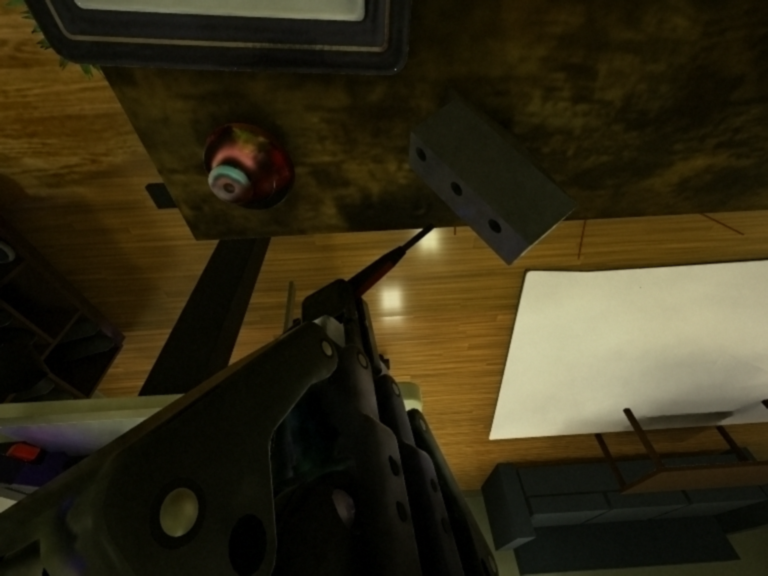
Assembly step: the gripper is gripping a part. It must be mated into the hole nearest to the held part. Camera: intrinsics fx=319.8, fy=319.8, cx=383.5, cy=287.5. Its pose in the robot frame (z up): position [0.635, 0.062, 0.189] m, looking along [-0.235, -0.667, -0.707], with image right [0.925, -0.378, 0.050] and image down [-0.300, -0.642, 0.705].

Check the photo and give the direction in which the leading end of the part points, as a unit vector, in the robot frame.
[0.89, 0.10, -0.44]
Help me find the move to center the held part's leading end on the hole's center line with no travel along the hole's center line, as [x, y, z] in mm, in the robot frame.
[-3.1, 2.9, -5.3]
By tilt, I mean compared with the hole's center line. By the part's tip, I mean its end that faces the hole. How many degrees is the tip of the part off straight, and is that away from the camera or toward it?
7.0°, toward the camera
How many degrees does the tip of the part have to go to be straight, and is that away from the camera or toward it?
7.0°, away from the camera
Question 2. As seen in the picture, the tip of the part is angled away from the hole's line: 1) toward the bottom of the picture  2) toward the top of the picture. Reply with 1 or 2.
2
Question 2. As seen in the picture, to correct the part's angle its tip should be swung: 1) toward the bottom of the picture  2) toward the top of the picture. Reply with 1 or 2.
1
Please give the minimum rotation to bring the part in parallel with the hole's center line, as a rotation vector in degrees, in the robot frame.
[-3, 4, -5]
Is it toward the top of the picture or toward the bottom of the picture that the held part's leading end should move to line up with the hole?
up
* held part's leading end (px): (432, 225)
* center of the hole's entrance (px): (456, 189)
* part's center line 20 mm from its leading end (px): (396, 255)
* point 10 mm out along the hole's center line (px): (439, 201)
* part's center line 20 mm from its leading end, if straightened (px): (396, 253)
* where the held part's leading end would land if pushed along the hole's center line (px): (467, 197)
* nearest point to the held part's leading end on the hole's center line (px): (421, 215)
